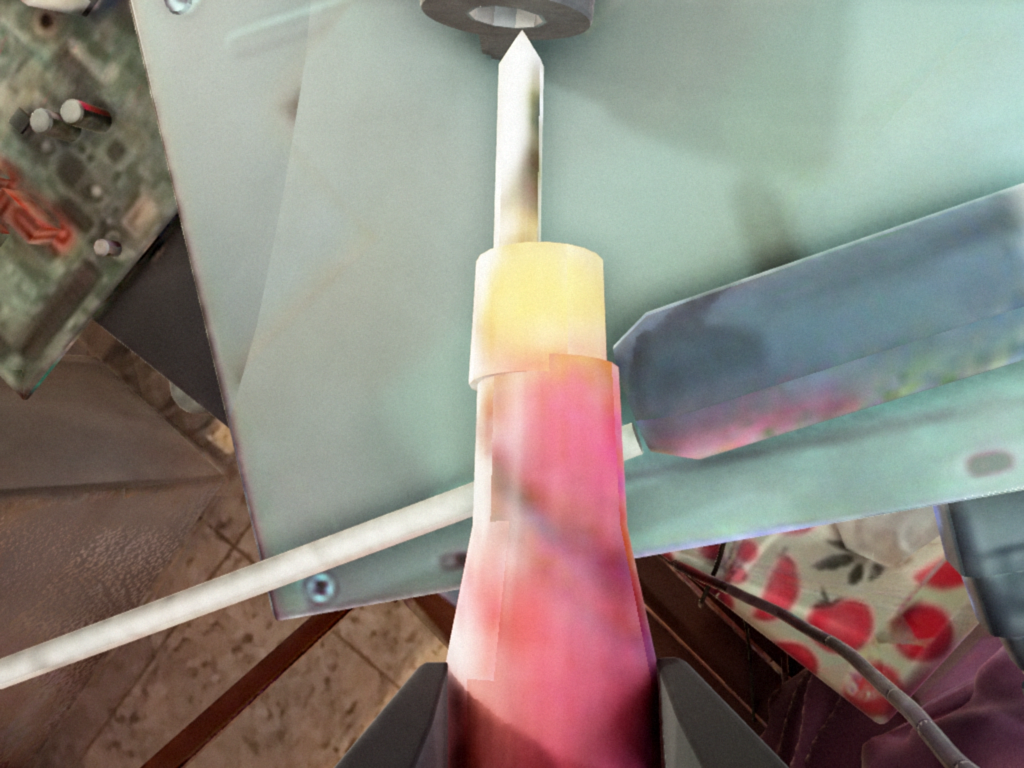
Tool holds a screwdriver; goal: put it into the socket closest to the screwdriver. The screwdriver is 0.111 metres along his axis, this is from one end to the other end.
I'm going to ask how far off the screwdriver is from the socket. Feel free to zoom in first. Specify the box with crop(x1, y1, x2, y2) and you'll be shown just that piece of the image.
crop(420, 0, 710, 290)
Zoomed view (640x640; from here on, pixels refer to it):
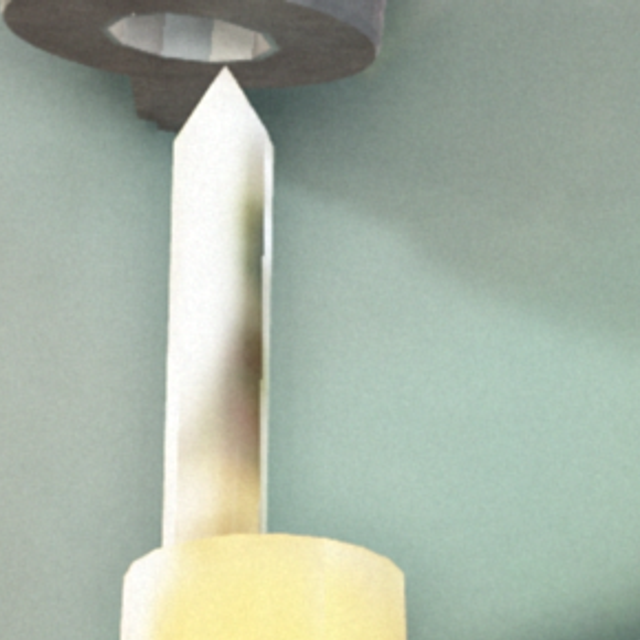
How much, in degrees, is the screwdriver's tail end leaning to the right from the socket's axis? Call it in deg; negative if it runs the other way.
3.7
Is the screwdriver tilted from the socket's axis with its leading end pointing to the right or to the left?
left
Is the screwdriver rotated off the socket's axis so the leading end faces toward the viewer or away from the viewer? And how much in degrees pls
18.3° away
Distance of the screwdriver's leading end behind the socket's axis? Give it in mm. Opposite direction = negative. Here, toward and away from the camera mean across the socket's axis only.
-2
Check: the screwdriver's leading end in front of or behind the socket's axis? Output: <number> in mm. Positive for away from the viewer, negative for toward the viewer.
-2
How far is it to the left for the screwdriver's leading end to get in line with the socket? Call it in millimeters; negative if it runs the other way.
2
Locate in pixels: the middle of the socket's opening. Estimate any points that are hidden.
[189, 38]
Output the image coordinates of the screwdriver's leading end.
[225, 66]
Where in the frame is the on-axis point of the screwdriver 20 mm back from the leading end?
[219, 390]
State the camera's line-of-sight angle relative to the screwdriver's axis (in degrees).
57.8
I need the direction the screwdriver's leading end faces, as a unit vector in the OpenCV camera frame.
[0.02, -0.98, 0.22]
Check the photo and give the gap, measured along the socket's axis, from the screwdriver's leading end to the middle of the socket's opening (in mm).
2
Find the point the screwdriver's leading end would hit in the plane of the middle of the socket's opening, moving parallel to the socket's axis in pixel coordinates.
[228, 32]
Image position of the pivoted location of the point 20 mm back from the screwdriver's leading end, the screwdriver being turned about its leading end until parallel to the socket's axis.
[191, 418]
